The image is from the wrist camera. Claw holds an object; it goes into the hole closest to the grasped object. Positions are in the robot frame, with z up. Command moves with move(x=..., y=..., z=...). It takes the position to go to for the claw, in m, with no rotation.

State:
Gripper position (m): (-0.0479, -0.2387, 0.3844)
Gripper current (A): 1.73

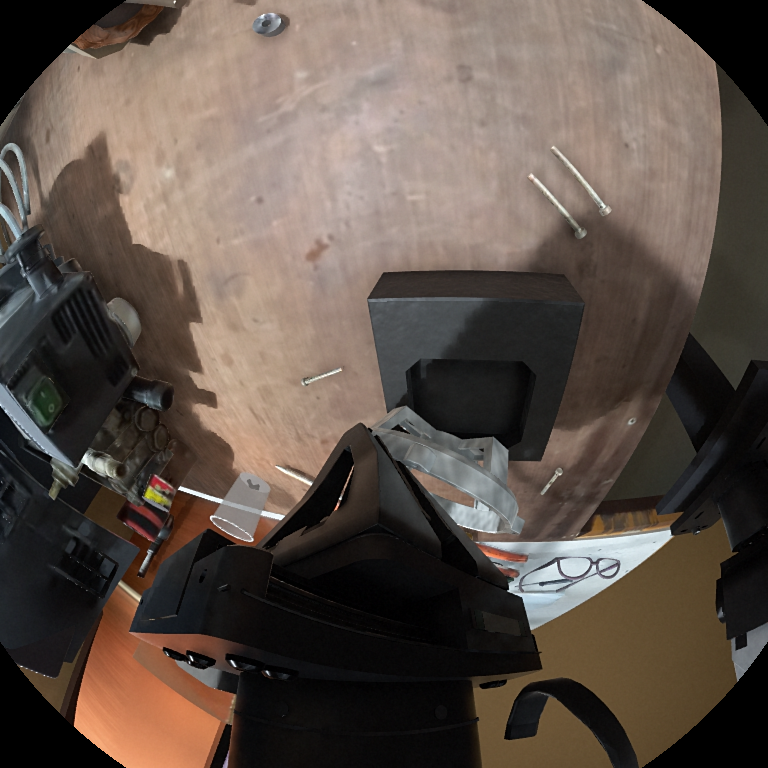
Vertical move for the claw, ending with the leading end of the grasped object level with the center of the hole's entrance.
move(x=-0.0479, y=-0.2387, z=0.3598)
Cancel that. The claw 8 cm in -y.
move(x=-0.0479, y=-0.3187, z=0.3844)
